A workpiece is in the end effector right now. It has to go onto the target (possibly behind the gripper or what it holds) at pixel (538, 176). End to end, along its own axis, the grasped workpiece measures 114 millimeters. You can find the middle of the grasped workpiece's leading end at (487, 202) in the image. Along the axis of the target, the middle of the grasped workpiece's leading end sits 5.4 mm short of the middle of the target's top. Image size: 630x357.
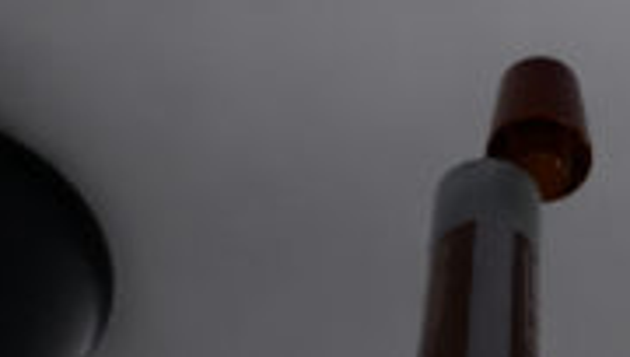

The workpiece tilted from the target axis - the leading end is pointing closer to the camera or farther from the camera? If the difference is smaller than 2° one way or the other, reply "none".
none
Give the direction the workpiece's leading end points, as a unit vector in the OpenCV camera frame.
[0.06, -0.49, 0.87]
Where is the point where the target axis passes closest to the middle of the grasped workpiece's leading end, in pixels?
(538, 194)
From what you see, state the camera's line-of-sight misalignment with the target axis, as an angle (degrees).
33°
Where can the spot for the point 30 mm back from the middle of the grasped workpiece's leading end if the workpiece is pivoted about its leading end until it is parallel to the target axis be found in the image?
(481, 320)
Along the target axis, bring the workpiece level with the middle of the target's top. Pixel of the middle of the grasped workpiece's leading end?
(488, 184)
